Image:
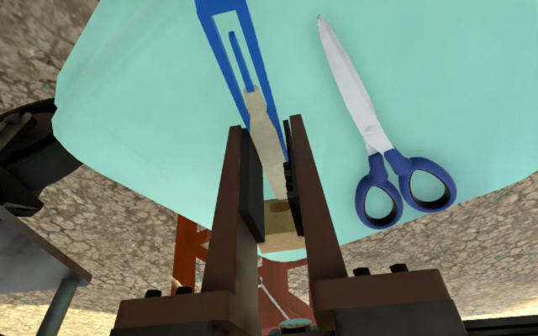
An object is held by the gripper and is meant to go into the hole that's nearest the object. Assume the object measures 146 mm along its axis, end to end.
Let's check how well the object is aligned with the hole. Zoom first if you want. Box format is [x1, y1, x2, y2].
[250, 140, 350, 240]
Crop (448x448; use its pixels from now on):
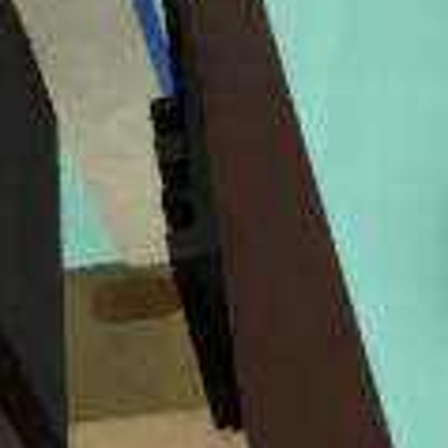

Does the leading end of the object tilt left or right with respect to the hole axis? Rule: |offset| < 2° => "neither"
right

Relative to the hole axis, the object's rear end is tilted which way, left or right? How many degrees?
left, 5°

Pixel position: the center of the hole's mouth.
(139, 299)

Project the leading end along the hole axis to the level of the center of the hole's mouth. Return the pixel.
(169, 258)

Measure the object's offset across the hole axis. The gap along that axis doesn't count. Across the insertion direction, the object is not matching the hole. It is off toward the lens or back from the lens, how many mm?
Back from the lens, 5.4 mm.

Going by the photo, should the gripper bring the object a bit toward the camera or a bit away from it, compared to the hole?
A bit toward the camera, 5.4 mm.

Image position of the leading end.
(168, 250)

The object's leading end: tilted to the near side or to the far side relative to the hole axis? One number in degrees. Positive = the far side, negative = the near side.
5

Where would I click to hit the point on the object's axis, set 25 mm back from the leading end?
(142, 176)

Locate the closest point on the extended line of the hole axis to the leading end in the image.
(137, 291)

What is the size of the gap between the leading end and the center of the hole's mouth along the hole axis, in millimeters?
2.6 mm

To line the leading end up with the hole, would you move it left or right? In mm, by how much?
left, 4.6 mm

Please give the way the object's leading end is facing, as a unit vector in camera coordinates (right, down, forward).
[0.18, 0.43, 0.88]
